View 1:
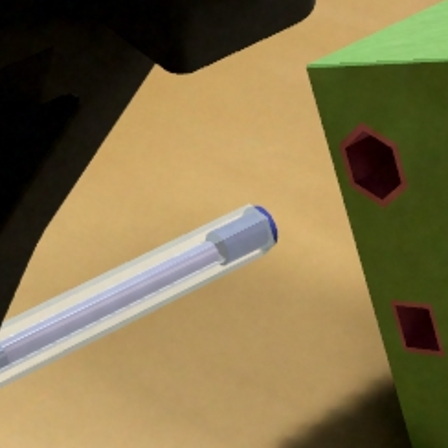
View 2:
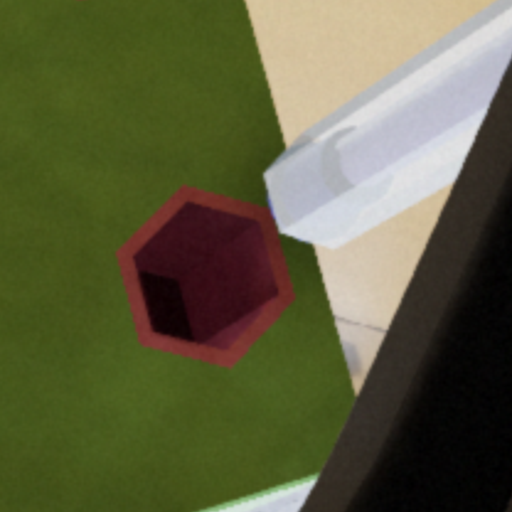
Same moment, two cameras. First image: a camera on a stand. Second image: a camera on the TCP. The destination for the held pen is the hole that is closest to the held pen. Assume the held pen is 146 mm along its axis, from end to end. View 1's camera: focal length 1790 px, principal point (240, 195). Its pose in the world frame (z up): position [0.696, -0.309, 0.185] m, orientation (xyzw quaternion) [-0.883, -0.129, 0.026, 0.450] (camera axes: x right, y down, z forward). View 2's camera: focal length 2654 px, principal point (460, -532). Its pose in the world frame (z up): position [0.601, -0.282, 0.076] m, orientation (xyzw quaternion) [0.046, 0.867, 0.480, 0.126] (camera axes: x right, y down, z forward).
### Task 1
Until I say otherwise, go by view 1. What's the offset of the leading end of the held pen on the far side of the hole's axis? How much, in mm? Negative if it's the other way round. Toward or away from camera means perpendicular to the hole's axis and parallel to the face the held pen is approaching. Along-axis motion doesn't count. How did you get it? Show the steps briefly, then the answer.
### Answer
View 1: leading end at (264, 222), hole at (372, 165)
View 2: leading end at (311, 201), hole at (206, 275)
Let g be the gap along the axis, d the offset away from view 1's camera, and s the offset downward in view 1
s ≈ -0.1 mm
In view 1 it looks 18.0 mm out along the axis: 0.77 g + 0.64 d = 18.0
In view 2 it looks 8.7 mm out along the axis: 0.3 g + 0.95 d - 0.01 s = 8.7
Solving: g = 21.4 mm, d = 2.4 mm
Answer: 2.4
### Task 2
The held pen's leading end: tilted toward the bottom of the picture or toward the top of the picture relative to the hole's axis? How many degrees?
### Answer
Down, 2°
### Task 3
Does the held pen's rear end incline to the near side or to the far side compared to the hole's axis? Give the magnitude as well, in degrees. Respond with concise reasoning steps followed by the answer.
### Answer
If it were straight, the held pen would be seen about 54° from end-on
It's seen about 58° from end-on
Its rear end leans 58 - 54 = 4° to the far side, so its leading end points to the near side
Answer: Far side, 4°
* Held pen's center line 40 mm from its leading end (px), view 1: (37, 334)
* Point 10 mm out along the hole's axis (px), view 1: (327, 189)
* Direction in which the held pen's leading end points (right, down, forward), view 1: [0.77, -0.37, 0.52]
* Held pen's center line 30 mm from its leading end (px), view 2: (487, 91)
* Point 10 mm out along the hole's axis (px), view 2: (241, 250)
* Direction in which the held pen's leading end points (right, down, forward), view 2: [-0.40, 0.44, 0.80]
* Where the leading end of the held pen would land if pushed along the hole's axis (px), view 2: (230, 258)
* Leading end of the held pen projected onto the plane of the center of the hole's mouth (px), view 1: (364, 169)
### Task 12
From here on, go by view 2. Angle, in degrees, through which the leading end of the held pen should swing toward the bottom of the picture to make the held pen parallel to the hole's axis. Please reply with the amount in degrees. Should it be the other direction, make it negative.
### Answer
-1
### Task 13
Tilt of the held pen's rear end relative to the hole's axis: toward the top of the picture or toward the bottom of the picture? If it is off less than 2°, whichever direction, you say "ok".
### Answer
ok
